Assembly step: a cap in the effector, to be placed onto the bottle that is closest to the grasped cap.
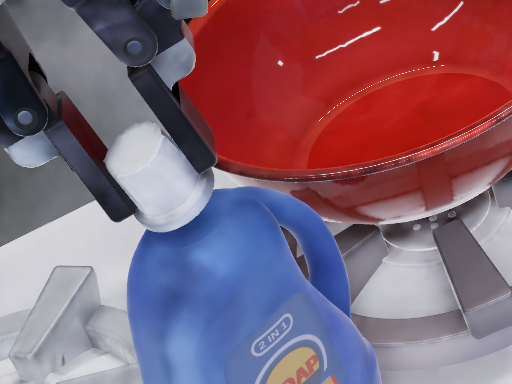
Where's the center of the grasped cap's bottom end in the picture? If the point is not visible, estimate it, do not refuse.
(176, 195)
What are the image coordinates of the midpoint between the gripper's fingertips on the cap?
(166, 181)
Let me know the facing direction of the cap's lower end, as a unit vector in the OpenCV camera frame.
[0.49, 0.57, 0.66]
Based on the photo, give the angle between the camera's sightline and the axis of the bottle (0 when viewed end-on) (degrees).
55
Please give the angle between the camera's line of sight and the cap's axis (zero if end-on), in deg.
50
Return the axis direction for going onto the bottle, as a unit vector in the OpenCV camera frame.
[0.32, 0.76, 0.57]
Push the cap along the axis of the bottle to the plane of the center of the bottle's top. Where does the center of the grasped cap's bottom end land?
(189, 225)
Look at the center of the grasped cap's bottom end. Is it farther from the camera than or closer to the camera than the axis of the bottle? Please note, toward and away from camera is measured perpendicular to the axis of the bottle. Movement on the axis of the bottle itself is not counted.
Closer
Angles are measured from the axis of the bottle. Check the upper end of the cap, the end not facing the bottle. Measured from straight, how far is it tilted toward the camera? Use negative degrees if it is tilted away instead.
7°
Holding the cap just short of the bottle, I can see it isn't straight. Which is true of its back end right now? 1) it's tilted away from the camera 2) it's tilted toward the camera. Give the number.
2
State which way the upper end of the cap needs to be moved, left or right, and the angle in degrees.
Right, 14 degrees
